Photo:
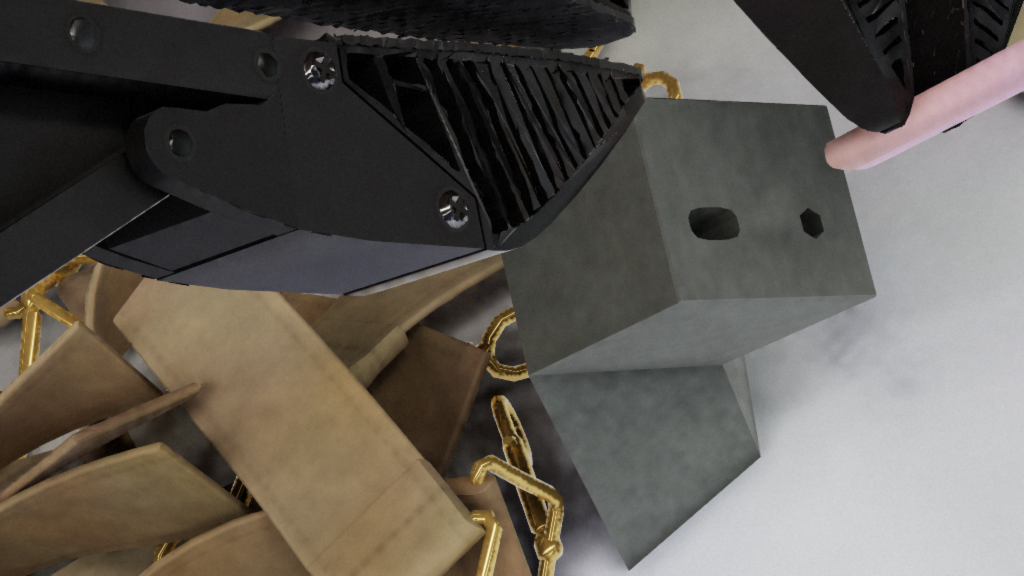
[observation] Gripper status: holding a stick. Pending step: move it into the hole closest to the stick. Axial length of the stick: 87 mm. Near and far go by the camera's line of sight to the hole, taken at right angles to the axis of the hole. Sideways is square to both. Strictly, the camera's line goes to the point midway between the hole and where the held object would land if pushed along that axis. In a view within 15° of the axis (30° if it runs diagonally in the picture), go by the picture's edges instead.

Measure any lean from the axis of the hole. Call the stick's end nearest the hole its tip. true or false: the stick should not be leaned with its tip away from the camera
true
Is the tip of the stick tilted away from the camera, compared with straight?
Yes
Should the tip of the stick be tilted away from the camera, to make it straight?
No
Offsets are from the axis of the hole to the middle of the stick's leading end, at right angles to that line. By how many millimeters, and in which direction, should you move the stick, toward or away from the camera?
8 mm toward the camera
